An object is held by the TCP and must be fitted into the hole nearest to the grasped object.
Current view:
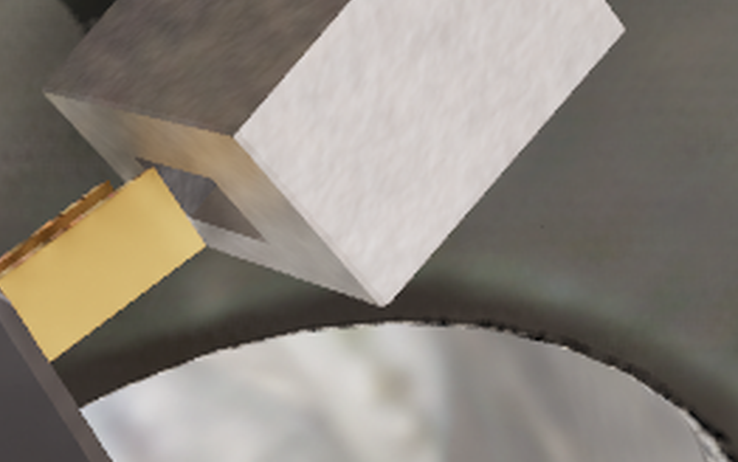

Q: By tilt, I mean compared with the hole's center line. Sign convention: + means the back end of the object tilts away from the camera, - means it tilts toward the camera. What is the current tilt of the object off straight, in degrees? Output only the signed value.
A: -10
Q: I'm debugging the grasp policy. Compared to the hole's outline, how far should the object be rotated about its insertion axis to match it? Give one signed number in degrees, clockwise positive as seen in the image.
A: 18°
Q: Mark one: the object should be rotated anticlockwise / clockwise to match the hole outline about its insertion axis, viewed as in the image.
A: clockwise
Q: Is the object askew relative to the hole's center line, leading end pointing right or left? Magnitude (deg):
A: right, 12°
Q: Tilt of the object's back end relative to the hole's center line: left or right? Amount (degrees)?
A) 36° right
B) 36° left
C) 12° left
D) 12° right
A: C
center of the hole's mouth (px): (199, 199)
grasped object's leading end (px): (151, 213)
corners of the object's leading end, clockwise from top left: (100, 183), (153, 167), (205, 245), (149, 255)
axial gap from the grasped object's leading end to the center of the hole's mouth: 5 mm
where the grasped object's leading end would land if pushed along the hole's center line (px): (178, 182)
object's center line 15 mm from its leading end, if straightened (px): (65, 313)
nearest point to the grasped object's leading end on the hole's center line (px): (172, 230)
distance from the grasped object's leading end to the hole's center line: 3 mm
